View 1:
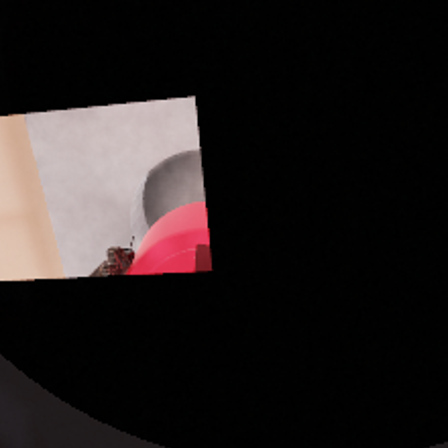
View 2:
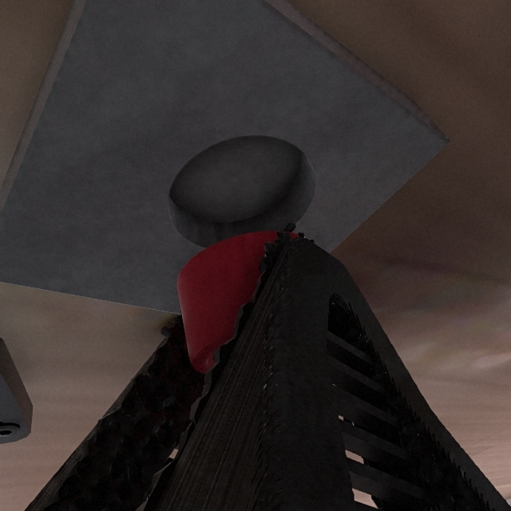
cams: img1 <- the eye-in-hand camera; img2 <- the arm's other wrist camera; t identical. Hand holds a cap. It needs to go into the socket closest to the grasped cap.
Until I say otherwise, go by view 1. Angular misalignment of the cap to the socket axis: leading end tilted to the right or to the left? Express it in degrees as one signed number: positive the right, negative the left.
-4

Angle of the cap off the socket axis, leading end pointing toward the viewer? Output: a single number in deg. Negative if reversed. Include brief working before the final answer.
If it were straight, the cap would be seen about 30° from end-on
It's seen about 22° from end-on
Its back end leans 30 - 22 = 8° toward the viewer, so its leading end points away from the viewer
Final answer: -8
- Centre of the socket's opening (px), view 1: (210, 228)
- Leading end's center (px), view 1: (213, 277)
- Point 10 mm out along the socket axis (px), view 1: (202, 247)
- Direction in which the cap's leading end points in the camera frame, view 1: [0.20, -0.18, 0.96]
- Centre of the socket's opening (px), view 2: (243, 200)
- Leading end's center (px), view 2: (247, 270)
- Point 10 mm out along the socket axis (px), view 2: (253, 228)
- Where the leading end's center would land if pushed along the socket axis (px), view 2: (229, 208)
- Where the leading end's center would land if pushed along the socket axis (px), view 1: (228, 233)

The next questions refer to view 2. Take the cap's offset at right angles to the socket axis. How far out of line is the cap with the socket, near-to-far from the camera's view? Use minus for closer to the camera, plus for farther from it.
+1.4 mm

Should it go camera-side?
Yes.
